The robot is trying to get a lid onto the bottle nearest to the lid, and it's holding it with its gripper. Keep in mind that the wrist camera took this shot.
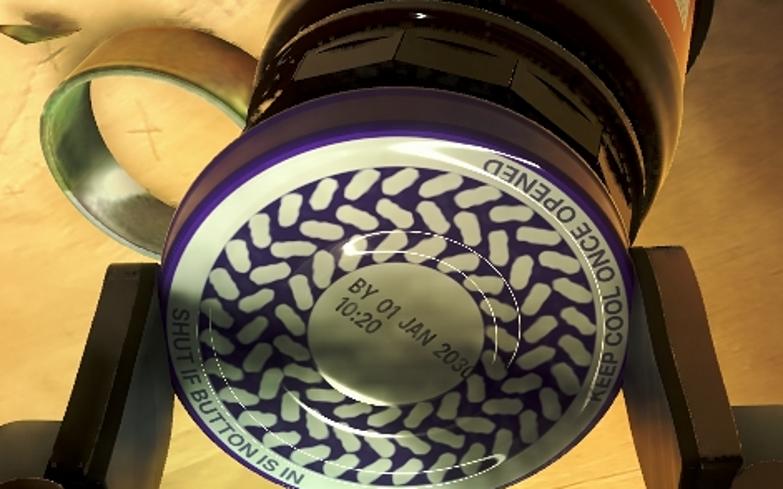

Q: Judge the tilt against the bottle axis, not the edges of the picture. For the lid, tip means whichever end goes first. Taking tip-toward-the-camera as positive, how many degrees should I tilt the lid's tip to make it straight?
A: 15 degrees
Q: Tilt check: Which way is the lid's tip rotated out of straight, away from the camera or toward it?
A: The tip is rotated 15° away from the camera.
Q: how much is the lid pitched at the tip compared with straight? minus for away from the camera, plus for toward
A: -15°
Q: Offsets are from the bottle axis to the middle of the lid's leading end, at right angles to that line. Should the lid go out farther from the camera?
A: No
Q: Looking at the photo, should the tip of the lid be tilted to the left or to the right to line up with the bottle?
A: To the right.
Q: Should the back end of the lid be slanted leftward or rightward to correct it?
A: It should be slanted leftward.
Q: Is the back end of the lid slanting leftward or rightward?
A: It slants rightward.
